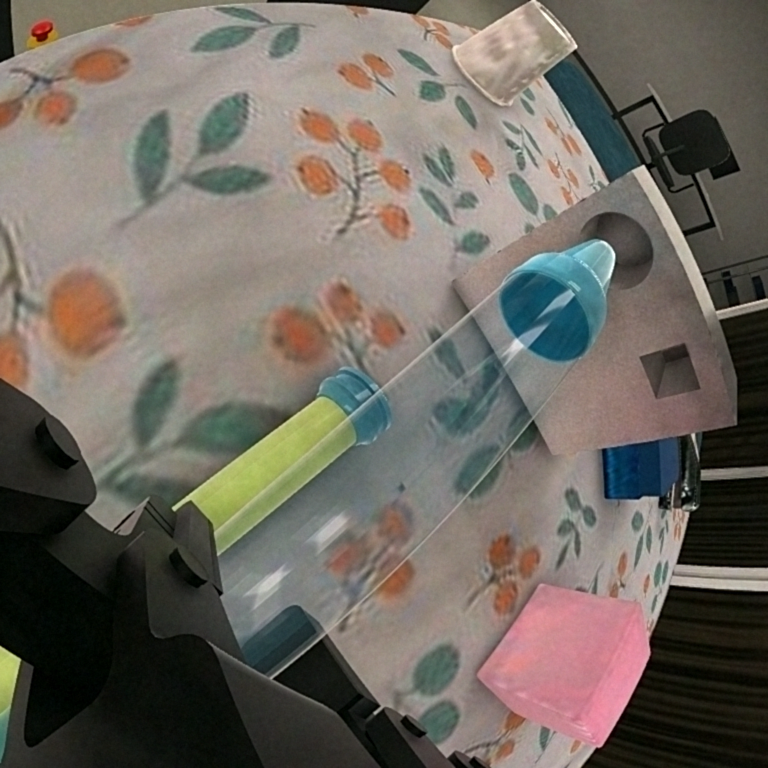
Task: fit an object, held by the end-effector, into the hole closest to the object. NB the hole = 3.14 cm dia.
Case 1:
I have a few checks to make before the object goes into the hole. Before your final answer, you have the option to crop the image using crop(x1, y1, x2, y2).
crop(418, 130, 768, 480)
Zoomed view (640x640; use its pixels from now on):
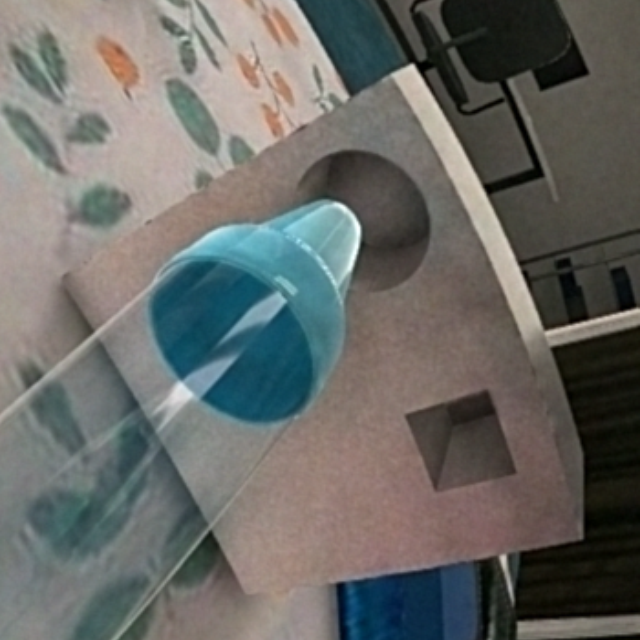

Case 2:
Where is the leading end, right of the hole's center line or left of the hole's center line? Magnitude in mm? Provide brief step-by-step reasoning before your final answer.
Leading end at (333, 227), hole at (360, 222)
Gap along the axis ≈ 13.4 mm
Pushed straight in, it lands at (347, 211)
Its miss has a component of 15.4 px left
Scale that way ≈ 4.61 px/mm
Offset = 15.4 / 4.61 = 3.3 mm
So: left, 3.3 mm

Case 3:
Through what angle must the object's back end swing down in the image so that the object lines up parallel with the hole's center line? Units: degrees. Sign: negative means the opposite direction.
-11

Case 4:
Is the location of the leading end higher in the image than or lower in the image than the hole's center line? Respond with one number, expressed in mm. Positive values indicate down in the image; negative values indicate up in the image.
-1.2

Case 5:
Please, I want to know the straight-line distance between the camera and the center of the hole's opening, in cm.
16.1 cm

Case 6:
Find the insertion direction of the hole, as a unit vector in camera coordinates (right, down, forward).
[0.67, -0.52, 0.53]

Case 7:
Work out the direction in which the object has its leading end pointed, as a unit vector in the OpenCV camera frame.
[0.71, -0.61, 0.36]

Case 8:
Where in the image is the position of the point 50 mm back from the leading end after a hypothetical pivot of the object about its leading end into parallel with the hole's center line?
(250, 321)

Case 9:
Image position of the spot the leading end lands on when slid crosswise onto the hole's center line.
(347, 239)
